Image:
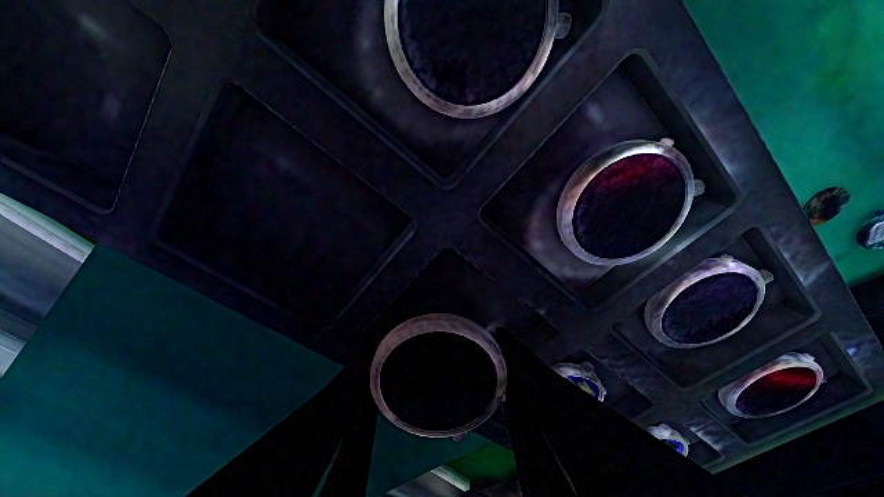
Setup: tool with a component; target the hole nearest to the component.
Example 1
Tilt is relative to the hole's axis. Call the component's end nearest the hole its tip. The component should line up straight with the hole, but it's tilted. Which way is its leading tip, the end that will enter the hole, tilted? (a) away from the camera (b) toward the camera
a
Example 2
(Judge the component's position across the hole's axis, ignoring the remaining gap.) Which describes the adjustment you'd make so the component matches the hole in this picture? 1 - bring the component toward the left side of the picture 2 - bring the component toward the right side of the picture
2
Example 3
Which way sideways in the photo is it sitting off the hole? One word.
left
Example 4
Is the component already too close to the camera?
Yes
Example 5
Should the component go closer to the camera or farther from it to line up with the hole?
Farther
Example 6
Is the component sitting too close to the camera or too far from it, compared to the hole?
Too close
